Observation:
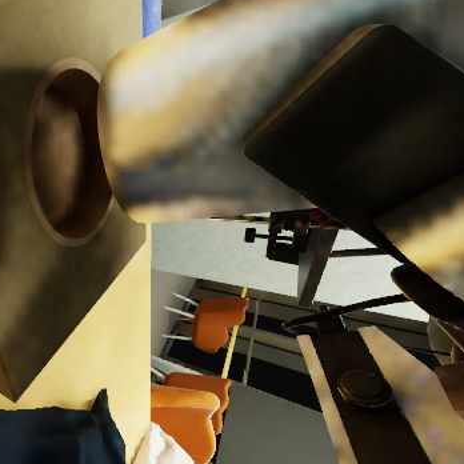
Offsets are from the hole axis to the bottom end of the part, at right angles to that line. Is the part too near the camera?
No
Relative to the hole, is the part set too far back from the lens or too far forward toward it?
Too far back from the lens, 6.1 mm.
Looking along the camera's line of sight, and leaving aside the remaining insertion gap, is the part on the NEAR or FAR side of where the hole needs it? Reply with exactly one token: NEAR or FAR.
FAR
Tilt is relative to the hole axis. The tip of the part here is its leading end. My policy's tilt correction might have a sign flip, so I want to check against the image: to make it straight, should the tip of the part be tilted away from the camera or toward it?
The tip should be tilted away from the camera.
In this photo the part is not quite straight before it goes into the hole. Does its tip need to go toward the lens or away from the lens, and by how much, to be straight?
Away from the lens, 6.5°
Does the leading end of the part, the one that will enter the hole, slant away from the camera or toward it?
toward
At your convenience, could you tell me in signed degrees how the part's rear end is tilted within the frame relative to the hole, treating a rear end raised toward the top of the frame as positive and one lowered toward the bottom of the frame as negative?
+10.8°
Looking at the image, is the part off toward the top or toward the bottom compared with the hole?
It's off toward the top of the image.
